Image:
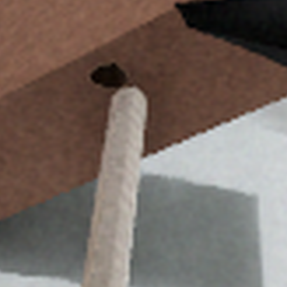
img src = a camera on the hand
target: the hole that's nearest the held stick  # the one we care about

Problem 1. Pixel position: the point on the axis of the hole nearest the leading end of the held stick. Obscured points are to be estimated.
[107, 91]

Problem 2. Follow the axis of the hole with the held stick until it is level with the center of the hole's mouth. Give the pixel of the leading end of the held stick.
[130, 87]

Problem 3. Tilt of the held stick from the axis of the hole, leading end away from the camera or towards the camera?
away

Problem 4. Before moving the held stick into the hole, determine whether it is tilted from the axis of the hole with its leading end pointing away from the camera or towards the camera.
away

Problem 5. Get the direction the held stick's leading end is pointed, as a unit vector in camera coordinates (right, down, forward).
[0.03, -0.60, 0.80]

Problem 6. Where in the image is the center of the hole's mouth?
[109, 77]

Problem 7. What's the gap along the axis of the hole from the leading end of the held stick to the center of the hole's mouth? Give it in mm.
4 mm

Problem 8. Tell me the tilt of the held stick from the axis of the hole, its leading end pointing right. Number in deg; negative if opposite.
2

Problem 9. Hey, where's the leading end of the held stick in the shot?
[129, 100]

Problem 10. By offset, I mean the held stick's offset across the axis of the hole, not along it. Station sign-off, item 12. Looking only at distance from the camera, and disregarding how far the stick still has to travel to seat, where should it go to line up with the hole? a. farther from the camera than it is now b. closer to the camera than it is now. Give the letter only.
b

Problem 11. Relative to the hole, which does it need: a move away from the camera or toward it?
toward
